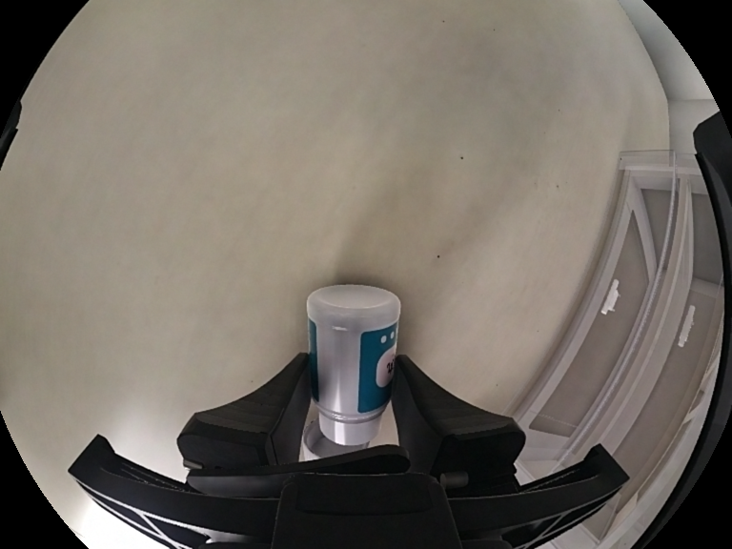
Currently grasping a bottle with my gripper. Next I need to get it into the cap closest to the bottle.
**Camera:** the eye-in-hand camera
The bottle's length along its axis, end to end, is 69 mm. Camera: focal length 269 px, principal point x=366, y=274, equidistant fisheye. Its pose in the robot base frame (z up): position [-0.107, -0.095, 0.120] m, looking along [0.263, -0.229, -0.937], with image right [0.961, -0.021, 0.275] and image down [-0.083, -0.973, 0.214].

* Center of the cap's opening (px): x=336, y=435
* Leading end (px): x=350, y=423
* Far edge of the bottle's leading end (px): x=350, y=404
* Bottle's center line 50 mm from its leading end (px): x=352, y=337
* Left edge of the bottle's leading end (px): x=320, y=422
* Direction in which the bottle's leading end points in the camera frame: [-0.04, 0.98, 0.21]
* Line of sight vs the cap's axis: 43.5°
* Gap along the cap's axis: 9.9 mm
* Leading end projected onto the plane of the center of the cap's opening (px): x=350, y=436

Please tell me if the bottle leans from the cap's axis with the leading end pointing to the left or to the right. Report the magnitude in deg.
Right, 0.6°

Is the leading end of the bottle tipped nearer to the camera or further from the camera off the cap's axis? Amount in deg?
Further, 0.4°

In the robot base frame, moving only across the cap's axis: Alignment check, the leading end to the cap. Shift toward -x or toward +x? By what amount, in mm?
-x, 7.0 mm

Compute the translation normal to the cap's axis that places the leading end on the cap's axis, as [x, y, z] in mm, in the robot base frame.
[-7.0, 0.5, -1.5]

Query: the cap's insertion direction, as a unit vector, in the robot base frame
[-0.08, -1.00, 0.00]

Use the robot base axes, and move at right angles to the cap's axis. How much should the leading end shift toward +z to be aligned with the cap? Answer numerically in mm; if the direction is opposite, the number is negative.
-1.5
